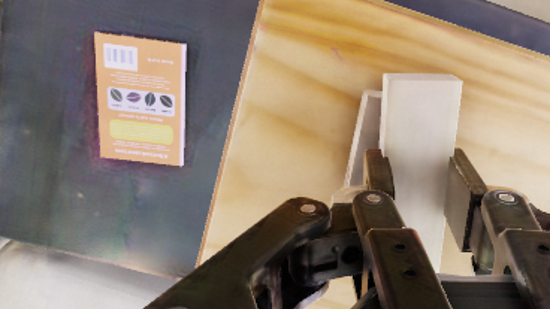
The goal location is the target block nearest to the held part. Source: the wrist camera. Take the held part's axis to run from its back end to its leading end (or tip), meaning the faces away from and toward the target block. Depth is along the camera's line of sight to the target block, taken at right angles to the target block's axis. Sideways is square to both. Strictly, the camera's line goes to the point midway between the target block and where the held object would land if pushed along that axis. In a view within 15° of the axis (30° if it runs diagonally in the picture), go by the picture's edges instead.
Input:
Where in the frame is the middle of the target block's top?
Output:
[378, 193]
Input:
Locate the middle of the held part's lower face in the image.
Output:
[409, 171]
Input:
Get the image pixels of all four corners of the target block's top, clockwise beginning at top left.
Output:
[367, 94], [433, 106], [387, 278], [330, 270]
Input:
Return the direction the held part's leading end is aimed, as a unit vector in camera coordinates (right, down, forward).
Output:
[0.01, -0.36, 0.93]
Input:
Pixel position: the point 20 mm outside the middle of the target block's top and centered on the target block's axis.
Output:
[385, 216]
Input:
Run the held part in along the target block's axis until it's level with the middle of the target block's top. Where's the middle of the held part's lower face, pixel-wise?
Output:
[408, 170]
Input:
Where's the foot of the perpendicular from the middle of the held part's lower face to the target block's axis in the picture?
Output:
[378, 194]
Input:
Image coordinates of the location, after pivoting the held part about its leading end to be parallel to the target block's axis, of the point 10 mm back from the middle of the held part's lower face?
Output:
[414, 180]
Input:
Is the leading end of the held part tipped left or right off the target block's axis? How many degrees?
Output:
2° right
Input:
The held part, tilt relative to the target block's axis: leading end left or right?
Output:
right
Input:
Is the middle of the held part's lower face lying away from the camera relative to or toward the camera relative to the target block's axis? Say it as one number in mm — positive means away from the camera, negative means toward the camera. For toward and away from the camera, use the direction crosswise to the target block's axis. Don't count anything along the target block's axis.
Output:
-4.2
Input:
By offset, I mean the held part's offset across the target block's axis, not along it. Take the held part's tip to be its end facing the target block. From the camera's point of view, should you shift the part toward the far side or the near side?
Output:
The far side
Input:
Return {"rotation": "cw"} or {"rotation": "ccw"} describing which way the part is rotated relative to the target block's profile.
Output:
{"rotation": "ccw"}
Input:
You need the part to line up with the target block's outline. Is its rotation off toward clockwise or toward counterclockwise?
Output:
It's off toward counterclockwise.
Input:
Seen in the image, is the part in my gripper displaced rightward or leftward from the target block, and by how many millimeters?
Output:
Rightward, 14.4 mm
